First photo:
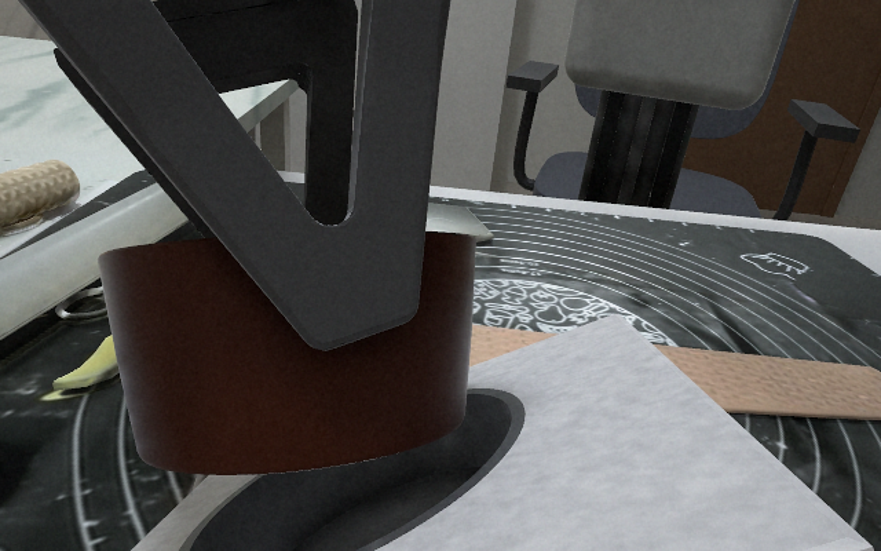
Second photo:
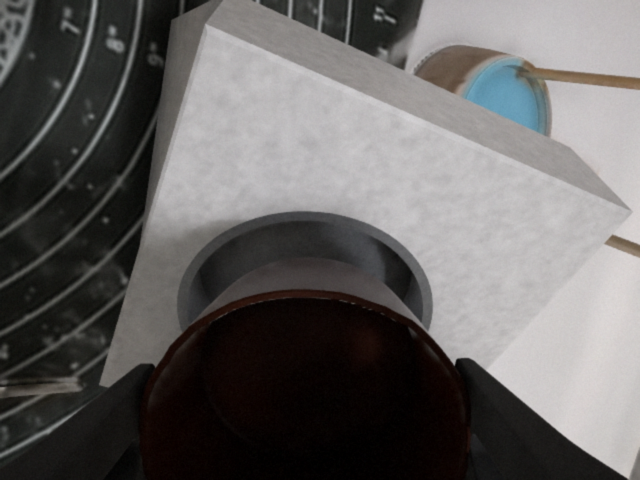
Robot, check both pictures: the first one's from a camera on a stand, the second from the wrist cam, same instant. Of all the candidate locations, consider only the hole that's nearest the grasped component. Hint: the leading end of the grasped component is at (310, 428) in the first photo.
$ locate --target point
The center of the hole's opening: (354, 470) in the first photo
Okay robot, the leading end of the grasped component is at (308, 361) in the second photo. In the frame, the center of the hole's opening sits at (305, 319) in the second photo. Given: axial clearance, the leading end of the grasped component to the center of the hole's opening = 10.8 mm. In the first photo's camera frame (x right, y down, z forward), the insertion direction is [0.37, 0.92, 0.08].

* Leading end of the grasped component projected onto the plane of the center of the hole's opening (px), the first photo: (333, 483)
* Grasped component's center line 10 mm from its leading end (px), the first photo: (307, 372)

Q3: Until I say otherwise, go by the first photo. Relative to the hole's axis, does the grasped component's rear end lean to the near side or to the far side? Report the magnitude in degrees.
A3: Far side, 0.8°
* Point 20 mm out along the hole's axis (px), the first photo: (312, 371)

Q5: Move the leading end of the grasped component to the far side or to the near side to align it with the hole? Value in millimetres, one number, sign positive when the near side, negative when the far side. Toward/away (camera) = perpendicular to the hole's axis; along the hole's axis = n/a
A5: -1.0

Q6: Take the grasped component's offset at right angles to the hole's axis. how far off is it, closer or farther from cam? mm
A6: closer, 1.0 mm
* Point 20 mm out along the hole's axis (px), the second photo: (304, 379)
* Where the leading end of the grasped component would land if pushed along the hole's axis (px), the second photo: (309, 330)

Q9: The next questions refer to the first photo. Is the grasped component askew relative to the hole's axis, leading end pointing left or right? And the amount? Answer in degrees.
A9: Left, 19.0°

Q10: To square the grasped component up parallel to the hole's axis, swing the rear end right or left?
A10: Left
